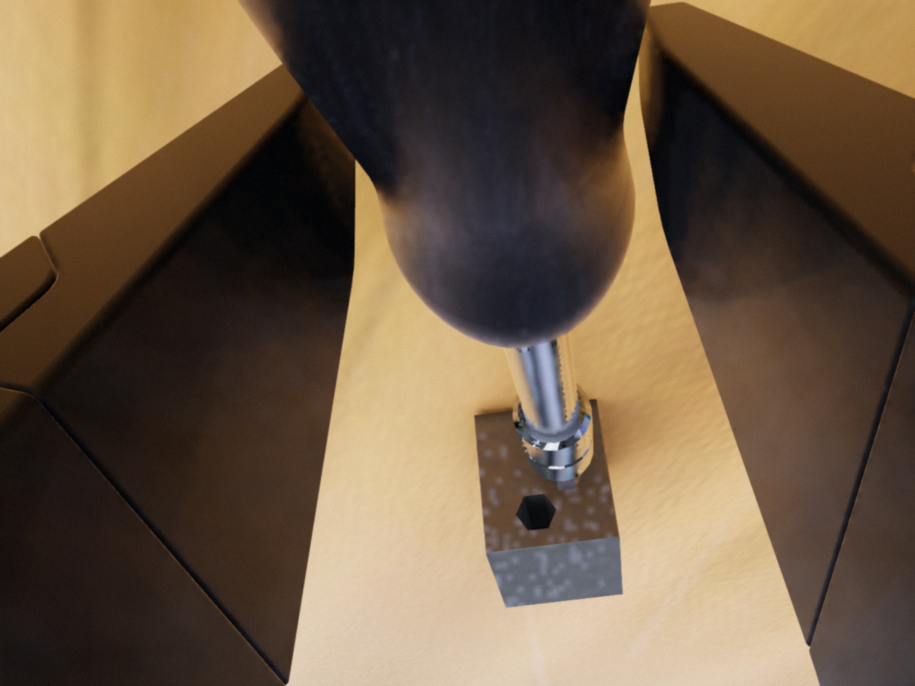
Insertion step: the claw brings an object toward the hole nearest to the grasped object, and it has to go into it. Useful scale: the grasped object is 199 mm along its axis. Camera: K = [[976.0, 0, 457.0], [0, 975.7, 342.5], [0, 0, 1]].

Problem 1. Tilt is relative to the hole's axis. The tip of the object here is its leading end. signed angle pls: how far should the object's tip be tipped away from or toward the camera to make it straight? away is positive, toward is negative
-11°
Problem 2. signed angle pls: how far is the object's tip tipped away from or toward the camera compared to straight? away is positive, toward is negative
+11°
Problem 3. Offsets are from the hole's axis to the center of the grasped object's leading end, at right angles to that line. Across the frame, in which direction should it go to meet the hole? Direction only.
left
